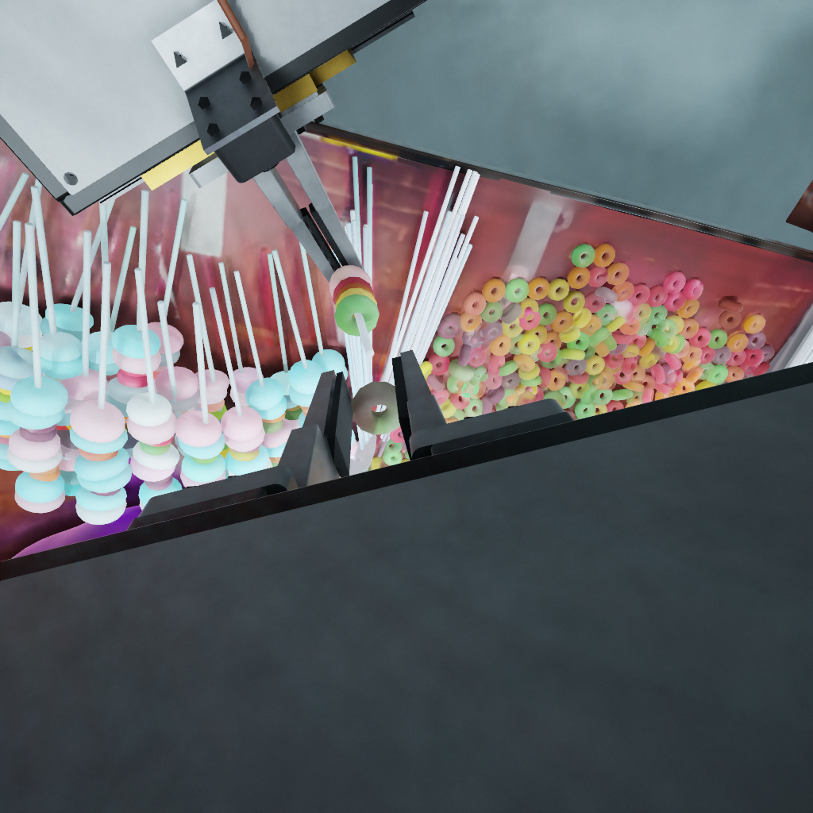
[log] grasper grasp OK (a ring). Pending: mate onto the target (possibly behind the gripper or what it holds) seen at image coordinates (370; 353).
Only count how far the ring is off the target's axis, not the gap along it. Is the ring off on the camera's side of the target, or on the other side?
the other side
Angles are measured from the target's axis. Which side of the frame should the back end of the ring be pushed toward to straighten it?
Right
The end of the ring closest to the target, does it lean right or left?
It leans right.
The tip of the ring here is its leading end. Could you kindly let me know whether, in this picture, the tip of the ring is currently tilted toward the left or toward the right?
The tip is tilted toward the right.
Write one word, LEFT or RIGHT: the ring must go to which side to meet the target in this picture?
RIGHT
